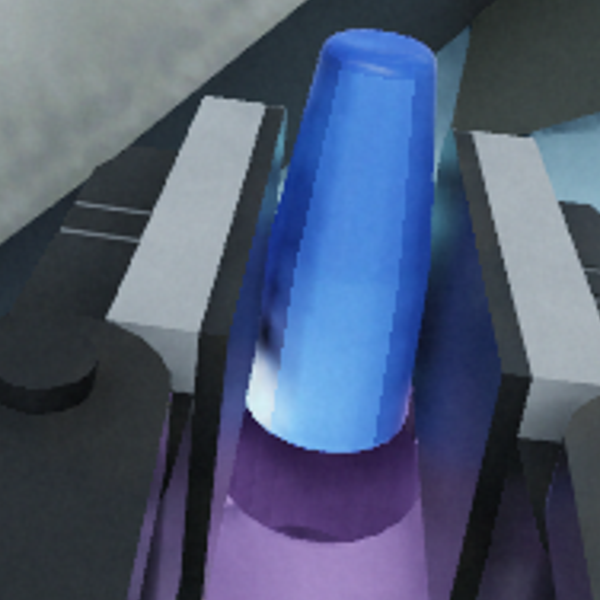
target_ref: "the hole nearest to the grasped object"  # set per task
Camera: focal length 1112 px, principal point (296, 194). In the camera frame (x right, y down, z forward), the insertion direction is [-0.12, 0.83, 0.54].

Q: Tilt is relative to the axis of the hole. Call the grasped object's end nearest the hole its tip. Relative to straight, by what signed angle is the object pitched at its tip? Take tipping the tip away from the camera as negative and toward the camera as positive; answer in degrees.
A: +8°

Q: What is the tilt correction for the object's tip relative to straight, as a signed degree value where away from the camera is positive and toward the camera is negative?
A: +8°

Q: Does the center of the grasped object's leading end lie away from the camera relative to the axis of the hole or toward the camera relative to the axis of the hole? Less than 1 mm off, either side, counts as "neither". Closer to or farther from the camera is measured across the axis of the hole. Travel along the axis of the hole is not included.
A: Away
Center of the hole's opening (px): (318, 457)
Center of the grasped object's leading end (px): (325, 404)
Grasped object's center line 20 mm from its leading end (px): (357, 202)
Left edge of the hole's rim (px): (215, 437)
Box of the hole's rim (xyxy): [213, 384, 422, 543]
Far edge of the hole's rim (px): (331, 386)
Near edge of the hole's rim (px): (304, 541)

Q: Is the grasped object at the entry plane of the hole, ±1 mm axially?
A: No
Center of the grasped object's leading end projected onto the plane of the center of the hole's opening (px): (319, 436)
